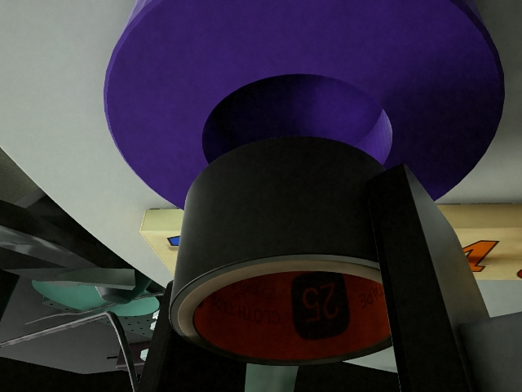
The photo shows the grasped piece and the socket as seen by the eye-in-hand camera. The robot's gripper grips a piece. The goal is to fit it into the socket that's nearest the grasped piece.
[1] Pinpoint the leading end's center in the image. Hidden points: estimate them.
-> (288, 214)
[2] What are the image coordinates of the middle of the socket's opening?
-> (294, 151)
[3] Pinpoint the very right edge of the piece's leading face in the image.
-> (394, 211)
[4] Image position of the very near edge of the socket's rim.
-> (296, 72)
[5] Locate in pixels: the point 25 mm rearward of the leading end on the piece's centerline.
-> (295, 322)
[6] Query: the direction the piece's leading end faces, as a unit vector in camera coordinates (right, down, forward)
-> [0.00, -0.75, 0.66]
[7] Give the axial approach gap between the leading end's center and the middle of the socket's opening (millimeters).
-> 20 mm
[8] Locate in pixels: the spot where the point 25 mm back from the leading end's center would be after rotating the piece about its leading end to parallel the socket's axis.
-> (285, 328)
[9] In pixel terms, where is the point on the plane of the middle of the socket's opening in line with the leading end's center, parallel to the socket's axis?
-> (290, 149)
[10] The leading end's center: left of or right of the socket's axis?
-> left
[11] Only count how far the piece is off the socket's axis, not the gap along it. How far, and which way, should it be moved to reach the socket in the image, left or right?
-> 1 mm right
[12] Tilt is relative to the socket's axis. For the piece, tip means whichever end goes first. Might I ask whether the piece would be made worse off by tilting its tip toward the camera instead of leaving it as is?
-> No
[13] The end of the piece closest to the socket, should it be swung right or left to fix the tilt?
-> It should be swung right.
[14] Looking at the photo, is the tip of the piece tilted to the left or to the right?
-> To the left.
